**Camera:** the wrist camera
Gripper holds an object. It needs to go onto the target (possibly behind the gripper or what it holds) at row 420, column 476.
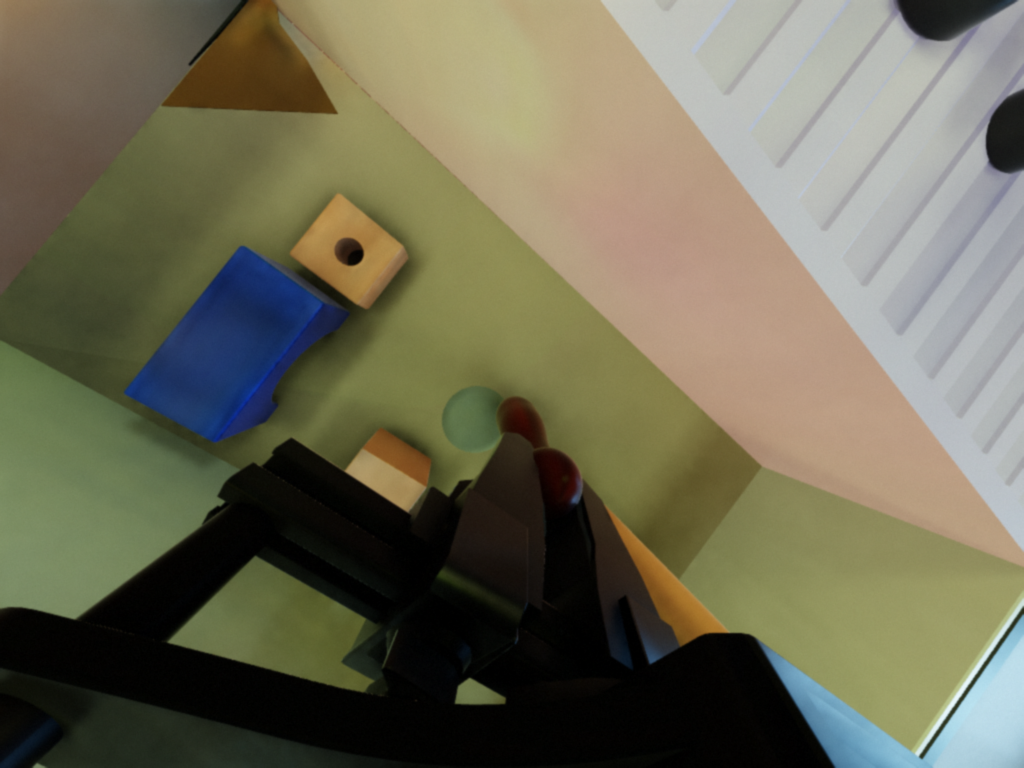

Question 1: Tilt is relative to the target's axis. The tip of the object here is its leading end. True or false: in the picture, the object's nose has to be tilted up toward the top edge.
False
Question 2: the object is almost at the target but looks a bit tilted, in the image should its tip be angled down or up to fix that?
its tip should be angled down.
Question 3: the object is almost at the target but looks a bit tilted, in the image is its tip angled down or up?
its tip is angled up.
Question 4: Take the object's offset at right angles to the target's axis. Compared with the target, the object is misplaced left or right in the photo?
Right
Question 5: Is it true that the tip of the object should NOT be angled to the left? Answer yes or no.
no
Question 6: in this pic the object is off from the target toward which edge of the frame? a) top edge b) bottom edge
a
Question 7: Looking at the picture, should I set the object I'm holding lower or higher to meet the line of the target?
lower
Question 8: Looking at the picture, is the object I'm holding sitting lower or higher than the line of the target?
higher
